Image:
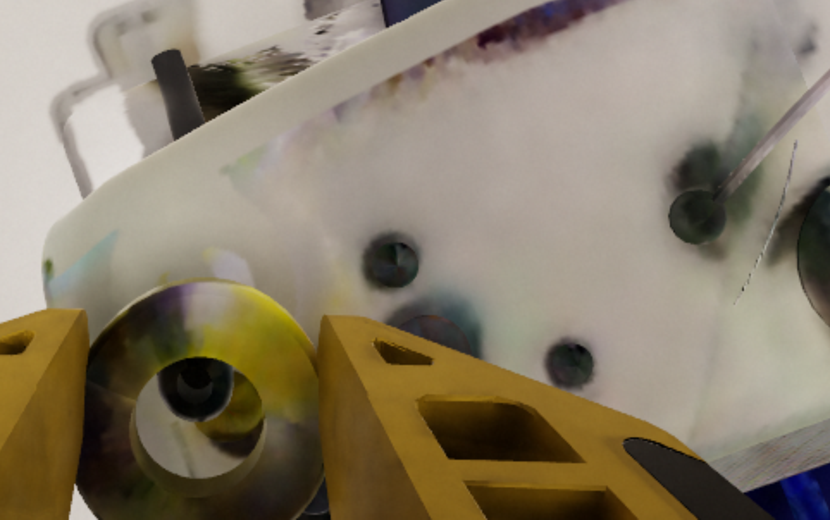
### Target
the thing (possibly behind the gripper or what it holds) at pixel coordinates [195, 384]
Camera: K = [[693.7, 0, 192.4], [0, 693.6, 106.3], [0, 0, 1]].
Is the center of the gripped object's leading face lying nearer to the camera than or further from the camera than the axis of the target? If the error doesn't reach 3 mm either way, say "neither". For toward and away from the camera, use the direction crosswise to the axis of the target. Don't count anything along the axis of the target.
neither

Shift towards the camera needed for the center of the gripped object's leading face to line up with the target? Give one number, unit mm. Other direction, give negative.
1.6

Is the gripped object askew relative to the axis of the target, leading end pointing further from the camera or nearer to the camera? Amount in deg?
0°

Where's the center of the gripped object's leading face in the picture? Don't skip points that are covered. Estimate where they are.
x=196, y=409

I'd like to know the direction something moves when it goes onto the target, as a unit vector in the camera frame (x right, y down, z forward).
[0.04, 0.03, 1.00]

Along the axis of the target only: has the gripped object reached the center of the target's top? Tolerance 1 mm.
no

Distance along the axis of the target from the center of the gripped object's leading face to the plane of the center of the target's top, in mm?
4.8 mm

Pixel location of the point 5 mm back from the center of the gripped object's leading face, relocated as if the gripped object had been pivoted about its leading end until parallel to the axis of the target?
x=195, y=425

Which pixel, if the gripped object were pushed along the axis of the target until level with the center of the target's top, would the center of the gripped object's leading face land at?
x=198, y=396

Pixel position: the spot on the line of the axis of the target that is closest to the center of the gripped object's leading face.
x=194, y=397
